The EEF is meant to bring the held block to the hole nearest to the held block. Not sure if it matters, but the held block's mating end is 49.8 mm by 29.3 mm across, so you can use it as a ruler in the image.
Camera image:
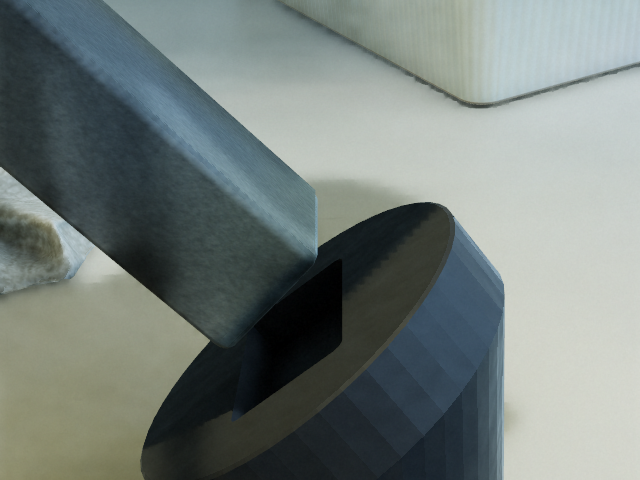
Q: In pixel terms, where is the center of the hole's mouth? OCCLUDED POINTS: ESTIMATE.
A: (290, 333)

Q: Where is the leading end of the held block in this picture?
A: (279, 271)

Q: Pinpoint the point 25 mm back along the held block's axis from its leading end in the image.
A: (196, 200)

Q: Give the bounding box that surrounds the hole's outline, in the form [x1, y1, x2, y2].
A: [230, 255, 342, 424]

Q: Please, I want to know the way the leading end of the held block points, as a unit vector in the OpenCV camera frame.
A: [0.73, 0.64, 0.22]

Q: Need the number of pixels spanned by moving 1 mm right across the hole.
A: 4.3

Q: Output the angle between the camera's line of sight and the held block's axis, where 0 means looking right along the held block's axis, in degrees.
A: 77.8

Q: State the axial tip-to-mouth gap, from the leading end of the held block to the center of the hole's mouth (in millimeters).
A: 13.8

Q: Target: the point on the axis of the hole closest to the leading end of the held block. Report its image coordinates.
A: (253, 290)

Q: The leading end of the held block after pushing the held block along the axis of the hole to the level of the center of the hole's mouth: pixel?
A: (316, 314)

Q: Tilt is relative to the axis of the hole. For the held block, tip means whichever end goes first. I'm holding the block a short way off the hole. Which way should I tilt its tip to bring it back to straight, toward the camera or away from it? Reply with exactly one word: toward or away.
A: away

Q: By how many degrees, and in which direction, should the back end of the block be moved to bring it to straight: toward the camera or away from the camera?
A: 2.7°, toward the camera

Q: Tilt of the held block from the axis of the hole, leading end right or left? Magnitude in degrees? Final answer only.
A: 7.9° right

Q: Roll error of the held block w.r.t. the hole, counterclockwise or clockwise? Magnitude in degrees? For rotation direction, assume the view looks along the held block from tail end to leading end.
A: 1.4° counterclockwise
